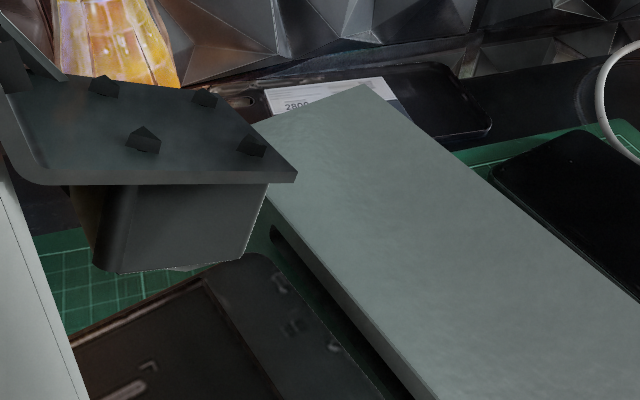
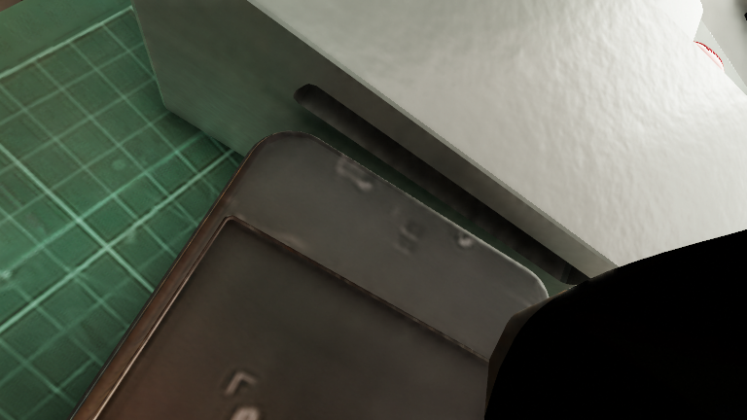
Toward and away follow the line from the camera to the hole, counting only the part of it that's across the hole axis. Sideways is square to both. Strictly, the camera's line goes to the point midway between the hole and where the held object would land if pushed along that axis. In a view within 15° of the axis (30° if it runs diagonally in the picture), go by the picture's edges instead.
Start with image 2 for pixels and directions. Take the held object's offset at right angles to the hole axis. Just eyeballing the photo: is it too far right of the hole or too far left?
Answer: It's too far left.

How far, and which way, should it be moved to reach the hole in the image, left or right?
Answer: 4.6 mm right

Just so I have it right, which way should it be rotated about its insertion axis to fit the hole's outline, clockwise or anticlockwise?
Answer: Clockwise

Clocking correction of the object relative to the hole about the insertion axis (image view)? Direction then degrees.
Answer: CW 5.1 deg

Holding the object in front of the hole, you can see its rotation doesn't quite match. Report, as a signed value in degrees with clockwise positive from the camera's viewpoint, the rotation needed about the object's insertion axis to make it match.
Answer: +5.1 degrees

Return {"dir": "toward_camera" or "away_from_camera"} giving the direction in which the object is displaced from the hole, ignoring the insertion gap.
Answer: {"dir": "away_from_camera"}

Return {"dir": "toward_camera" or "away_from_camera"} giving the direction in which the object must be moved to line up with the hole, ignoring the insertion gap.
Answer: {"dir": "toward_camera"}

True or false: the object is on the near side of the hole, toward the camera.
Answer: False
